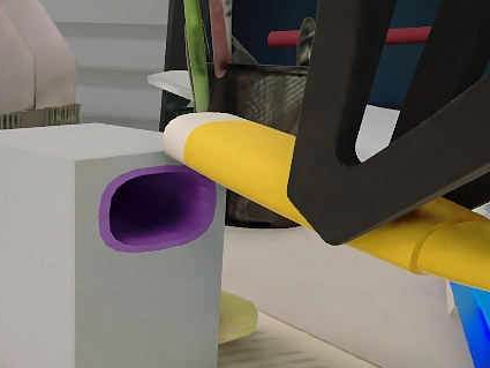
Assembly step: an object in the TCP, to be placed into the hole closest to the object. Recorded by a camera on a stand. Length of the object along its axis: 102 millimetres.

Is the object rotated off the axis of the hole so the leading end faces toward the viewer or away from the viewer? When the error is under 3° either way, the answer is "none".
none
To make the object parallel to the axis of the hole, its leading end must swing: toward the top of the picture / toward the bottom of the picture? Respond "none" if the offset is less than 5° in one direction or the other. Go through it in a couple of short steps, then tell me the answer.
Leading end at (199, 134)
50 mm back along its center line: (366, 207)
If it were straight, that would be at (386, 160)
The difference has a component of 50.2 px toward the bottom of the picture
At about 5.21 px/mm, that's 50.2 / 5.21 = 9.6 mm
Its rear end leans asin(9.6 / 50) = 11° that way, so its leading end points toward the top of the picture
Answer: Down
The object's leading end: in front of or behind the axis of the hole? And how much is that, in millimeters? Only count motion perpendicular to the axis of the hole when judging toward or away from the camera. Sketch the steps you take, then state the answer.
Leading end at (199, 134), hole at (161, 208)
Gap along the axis ≈ 1.4 mm
Pushed straight in, it lands at (195, 133)
Its miss has a component of 18.6 px away from the viewer
Scale that way ≈ 2.88 px/mm
Offset = 18.6 / 2.88 = 6.5 mm
Answer: 6.5 mm behind
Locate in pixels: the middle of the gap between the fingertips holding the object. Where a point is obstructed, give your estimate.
(357, 214)
